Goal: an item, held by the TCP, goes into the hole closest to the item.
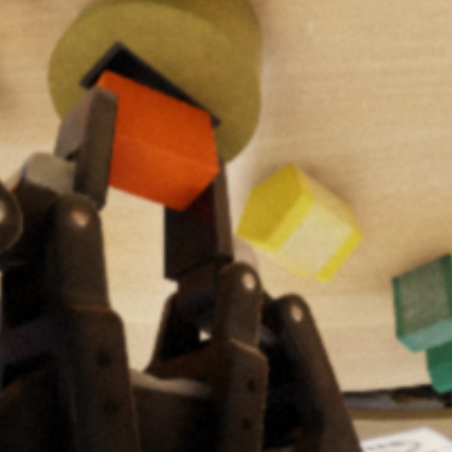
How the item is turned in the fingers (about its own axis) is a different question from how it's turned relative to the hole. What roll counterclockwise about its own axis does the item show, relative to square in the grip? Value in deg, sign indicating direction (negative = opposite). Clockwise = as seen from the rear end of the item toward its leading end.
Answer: +9

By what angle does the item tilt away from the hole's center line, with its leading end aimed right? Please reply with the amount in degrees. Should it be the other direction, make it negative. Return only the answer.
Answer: -13

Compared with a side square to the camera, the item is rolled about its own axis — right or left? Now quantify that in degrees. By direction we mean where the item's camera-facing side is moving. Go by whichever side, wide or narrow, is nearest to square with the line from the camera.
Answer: right, 27 deg

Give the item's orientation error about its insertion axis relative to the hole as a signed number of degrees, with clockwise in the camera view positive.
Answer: -9°

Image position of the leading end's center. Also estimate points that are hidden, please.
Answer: (145,110)

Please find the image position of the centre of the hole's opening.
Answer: (149,103)

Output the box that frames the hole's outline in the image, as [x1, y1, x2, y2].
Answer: [85, 47, 215, 152]

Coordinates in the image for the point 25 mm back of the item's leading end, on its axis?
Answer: (144,169)

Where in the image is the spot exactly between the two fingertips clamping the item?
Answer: (142,135)

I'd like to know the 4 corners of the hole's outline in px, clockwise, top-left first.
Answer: (121,47), (215,119), (174,152), (85,85)

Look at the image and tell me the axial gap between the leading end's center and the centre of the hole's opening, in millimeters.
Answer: 5 mm

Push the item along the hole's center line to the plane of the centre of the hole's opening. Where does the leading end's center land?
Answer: (148,102)

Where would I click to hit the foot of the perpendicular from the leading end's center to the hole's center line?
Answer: (146,111)

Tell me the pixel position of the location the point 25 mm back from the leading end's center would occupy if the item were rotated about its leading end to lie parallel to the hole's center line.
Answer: (124,164)
